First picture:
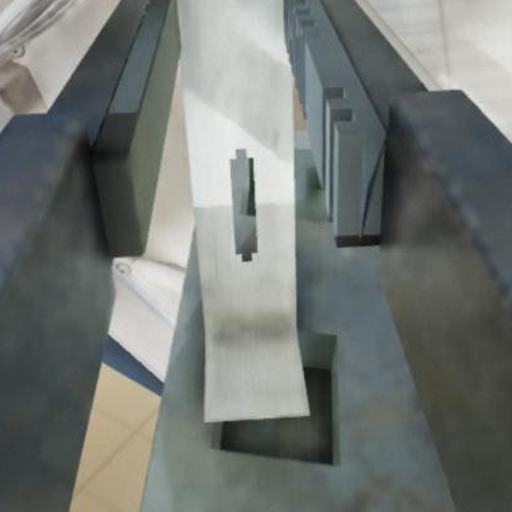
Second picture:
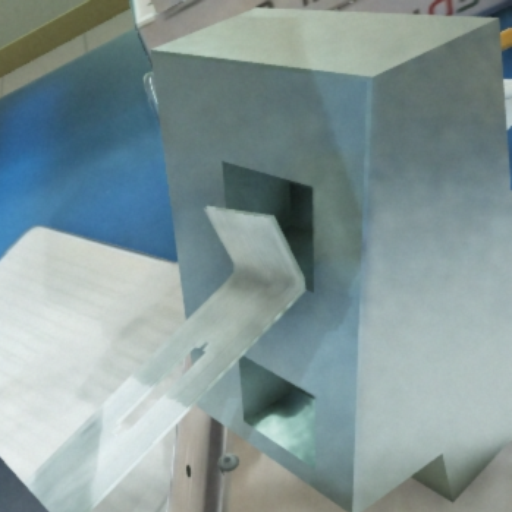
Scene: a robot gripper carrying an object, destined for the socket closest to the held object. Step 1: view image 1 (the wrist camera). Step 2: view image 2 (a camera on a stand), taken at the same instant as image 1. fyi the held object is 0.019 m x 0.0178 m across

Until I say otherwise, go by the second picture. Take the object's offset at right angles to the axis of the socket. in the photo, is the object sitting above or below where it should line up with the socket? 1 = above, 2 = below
2

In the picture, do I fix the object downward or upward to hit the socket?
Fix it upward in the picture.

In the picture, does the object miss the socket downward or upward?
It misses downward in the picture.

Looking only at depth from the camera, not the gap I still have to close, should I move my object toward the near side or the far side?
Toward the far side.

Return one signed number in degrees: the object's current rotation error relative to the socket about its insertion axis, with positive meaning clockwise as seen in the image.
-9.4

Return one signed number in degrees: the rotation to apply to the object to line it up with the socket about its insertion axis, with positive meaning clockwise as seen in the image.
9.4

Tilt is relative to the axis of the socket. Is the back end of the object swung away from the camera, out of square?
Yes

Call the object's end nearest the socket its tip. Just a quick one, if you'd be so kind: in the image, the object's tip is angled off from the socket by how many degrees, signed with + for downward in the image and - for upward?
-15.8°
